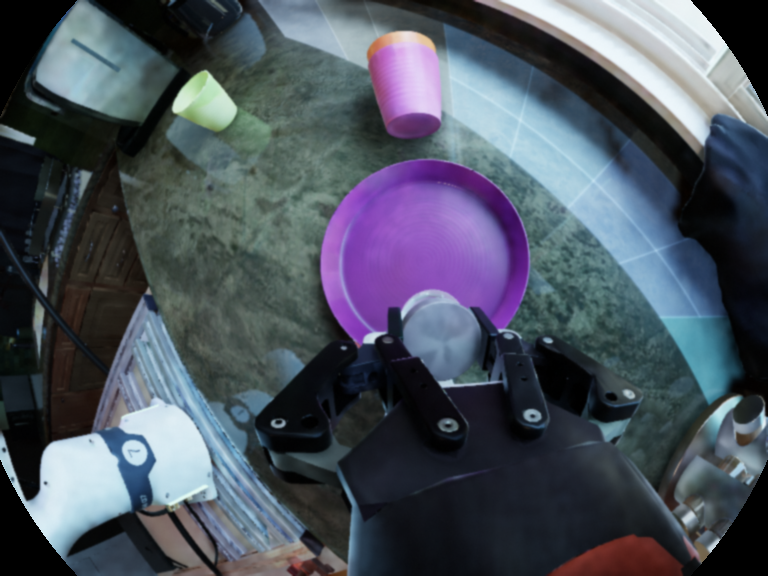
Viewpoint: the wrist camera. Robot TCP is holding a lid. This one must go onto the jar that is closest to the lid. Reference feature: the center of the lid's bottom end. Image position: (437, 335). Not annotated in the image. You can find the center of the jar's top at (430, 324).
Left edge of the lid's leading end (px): (398, 338)
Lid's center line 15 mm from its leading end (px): (442, 343)
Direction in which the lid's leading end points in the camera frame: [0.00, -0.09, 1.00]
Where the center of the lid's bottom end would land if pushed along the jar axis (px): (437, 334)

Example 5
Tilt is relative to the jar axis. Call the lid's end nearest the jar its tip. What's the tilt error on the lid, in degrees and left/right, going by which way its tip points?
14° left

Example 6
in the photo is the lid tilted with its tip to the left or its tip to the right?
left

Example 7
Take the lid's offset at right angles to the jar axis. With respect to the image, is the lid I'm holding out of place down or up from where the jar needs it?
down

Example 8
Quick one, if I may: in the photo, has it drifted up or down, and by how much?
Down, 6 mm

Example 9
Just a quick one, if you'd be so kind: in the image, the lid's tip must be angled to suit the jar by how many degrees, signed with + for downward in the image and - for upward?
+10°

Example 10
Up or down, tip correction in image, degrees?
Down 10°
